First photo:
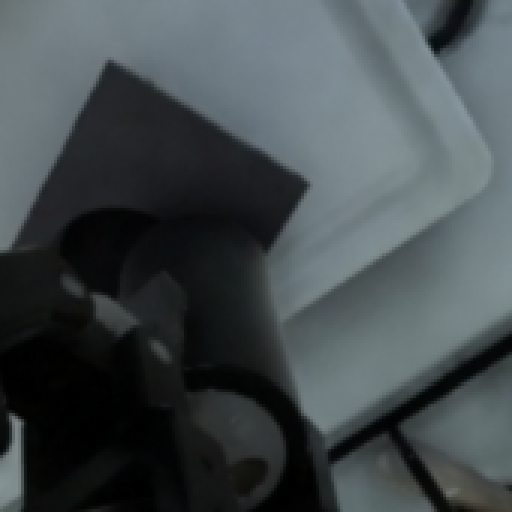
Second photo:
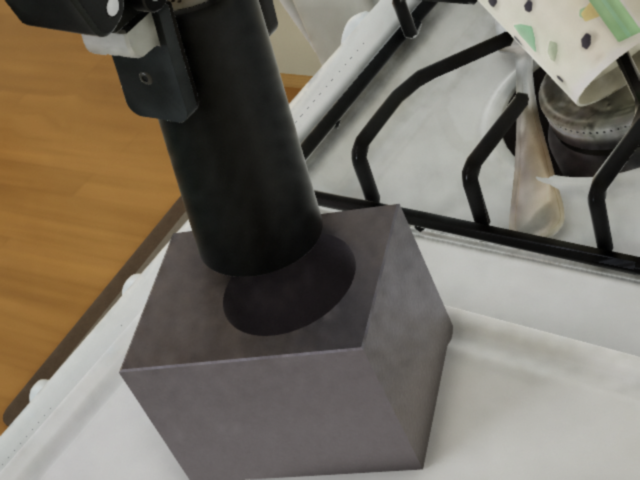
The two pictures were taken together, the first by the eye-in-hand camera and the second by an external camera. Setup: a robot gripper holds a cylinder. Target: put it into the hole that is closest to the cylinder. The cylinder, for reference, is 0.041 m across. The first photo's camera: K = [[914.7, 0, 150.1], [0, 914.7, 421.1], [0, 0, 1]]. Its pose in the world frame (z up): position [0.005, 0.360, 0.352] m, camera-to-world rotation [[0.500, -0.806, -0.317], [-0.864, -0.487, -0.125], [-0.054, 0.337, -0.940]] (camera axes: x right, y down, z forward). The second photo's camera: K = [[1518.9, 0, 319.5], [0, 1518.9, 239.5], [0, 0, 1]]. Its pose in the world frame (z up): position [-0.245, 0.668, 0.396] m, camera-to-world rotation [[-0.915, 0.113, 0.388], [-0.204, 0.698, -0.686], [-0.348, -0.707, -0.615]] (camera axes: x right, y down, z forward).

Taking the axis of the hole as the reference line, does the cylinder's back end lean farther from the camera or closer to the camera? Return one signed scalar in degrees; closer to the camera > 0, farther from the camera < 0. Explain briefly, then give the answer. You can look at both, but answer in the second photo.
If it were straight, the cylinder would be seen about 53° from end-on
It's seen about 55° from end-on
Its back end leans 55 - 53 = 2° farther from the camera, so its leading end points closer to the camera
Answer: -2
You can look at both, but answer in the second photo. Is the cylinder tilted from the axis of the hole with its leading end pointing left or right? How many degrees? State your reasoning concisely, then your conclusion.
Leading end at (260, 236)
50 mm back along its center line: (222, 107)
If it were straight, that would be at (199, 119)
The difference has a component of 25.9 px right
At about 3.32 px/mm, that's 25.9 / 3.32 = 7.8 mm
Its back end leans asin(7.8 / 50) = 9° that way, so its leading end points left
Answer: Left, 9°
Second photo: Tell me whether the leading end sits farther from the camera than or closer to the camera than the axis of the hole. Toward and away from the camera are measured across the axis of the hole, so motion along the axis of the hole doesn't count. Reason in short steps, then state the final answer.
The second photo: leading end at (260, 236), hole at (288, 282)
The first photo: leading end at (195, 285), hole at (116, 287)
Let g be the gap along the axis, d the offset away from the second photo's camera, and s the offset to the right in the second photo
s ≈ -1.0 mm
In the second photo it looks 17.2 mm out along the axis: 0.78 g + 0.63 d = 17.2
In the first photo it looks 19.5 mm across the axis (right is positive): 0.9 d + 0.44 s = 19.5
Solving: g = 4.2 mm, d = 22.2 mm
Answer: Farther
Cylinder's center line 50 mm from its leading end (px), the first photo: (198, 362)
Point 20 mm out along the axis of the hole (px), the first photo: (109, 303)
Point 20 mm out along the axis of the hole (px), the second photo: (264, 237)
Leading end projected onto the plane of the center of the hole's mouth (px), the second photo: (265, 246)
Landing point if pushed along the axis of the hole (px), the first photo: (195, 282)
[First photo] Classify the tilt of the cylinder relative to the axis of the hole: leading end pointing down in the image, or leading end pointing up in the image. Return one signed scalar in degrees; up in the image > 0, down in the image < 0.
+9
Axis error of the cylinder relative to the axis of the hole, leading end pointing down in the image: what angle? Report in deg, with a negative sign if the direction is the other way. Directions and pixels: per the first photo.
-9
